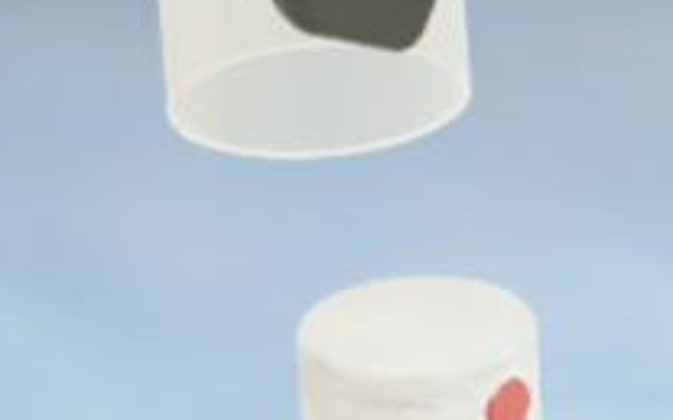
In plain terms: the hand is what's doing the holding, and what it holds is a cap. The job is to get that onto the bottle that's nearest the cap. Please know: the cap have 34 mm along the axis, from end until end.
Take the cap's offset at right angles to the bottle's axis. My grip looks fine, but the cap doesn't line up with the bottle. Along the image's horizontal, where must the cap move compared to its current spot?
To the right of it.
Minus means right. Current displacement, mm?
6.0 mm
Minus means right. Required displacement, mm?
-6.0 mm
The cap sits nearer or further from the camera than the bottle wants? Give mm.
Further, 9.7 mm.
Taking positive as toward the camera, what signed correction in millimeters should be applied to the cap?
+9.7 mm
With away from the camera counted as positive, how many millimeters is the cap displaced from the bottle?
9.7 mm
